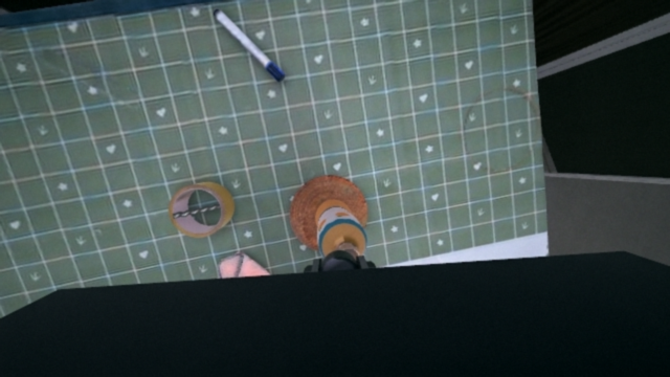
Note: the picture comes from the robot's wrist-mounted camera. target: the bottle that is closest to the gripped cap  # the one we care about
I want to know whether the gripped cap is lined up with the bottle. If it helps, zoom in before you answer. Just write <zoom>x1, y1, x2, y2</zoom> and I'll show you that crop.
<zoom>280, 210, 390, 320</zoom>
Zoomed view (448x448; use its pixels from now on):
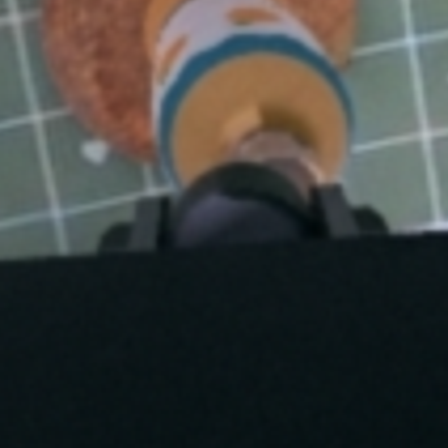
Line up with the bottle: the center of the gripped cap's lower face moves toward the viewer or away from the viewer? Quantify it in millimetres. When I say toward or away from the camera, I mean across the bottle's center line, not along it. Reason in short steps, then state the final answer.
Leading end at (240, 224), bottle at (280, 194)
Gap along the axis ≈ 44.7 mm
Pushed straight on, it lands at (220, 146)
Its miss has a component of 65.0 px toward the viewer
Scale that way ≈ 3.63 px/mm
Offset = 65.0 / 3.63 = 17.9 mm
=> 17.9 mm away
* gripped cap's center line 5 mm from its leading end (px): (242, 235)
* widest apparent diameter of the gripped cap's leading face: 138 px
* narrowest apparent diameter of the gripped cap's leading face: 130 px
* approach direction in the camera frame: [-0.10, -0.12, 0.99]
